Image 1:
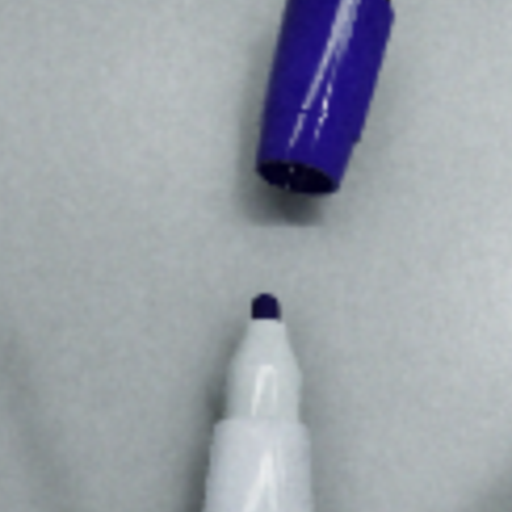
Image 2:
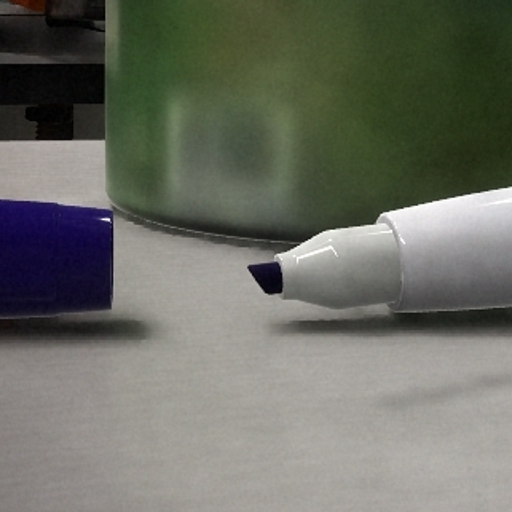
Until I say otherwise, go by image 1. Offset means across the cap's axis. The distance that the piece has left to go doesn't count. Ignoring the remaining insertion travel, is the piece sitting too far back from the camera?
Yes.
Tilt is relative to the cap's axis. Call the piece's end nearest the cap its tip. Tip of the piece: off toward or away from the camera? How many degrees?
Away, 5°
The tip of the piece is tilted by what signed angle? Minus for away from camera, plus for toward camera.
-5°
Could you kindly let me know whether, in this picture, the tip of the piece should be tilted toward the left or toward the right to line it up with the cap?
The tip should be tilted toward the right.
